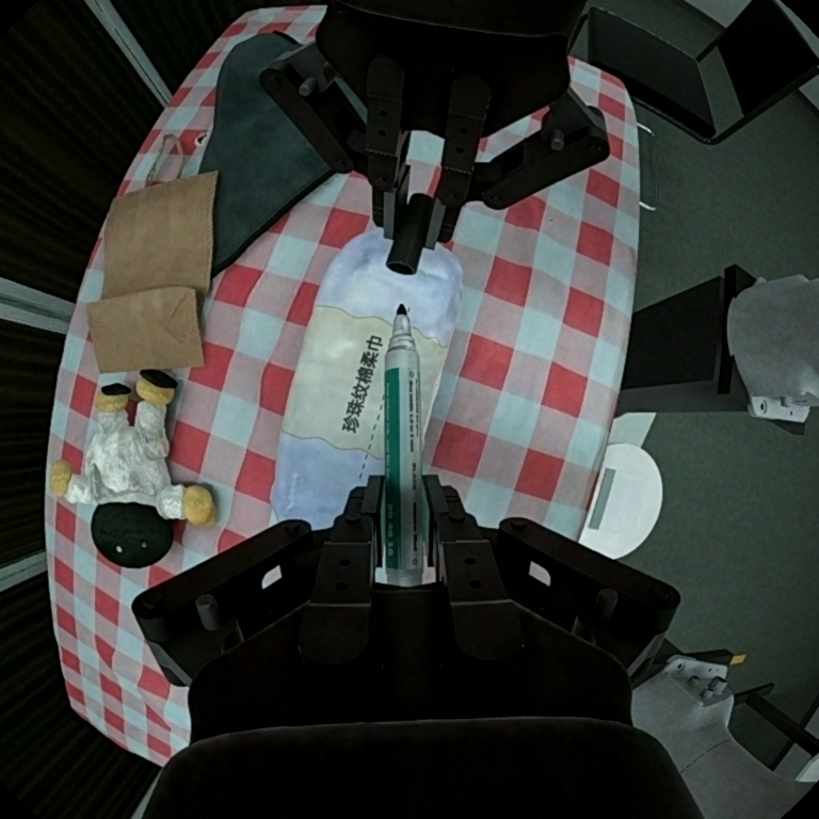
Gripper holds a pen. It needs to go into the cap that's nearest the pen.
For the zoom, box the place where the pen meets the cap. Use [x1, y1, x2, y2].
[330, 220, 470, 360]
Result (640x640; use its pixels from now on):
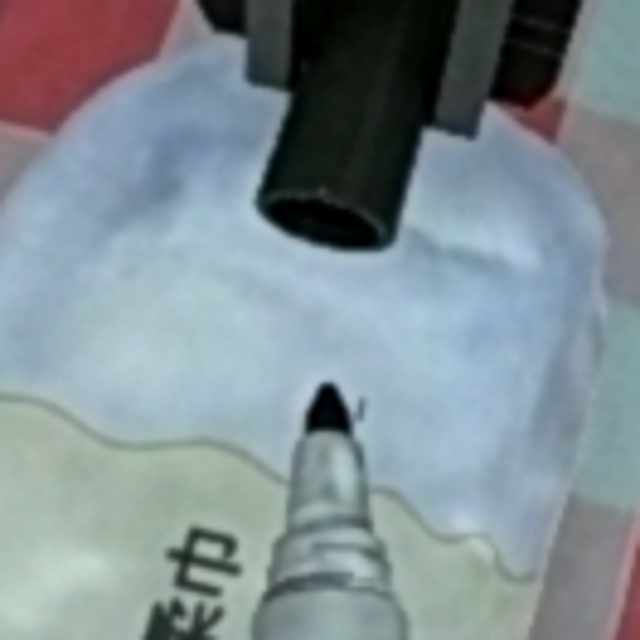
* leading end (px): (327, 384)
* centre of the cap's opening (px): (324, 223)
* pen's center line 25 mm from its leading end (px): (329, 601)
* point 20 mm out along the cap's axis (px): (274, 387)
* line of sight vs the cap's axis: 69°
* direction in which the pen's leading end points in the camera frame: [-0.02, -0.97, 0.25]
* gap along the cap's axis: 19.5 mm
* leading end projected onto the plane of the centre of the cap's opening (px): (376, 220)
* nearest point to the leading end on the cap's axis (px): (275, 383)
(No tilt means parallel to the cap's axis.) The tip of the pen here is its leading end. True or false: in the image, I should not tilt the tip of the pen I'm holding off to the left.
True
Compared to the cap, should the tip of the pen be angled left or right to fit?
Right.
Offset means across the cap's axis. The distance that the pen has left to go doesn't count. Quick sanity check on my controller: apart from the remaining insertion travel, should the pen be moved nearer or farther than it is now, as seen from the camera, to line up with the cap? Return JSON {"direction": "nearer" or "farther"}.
{"direction": "farther"}
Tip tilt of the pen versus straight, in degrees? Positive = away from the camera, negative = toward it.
+16°
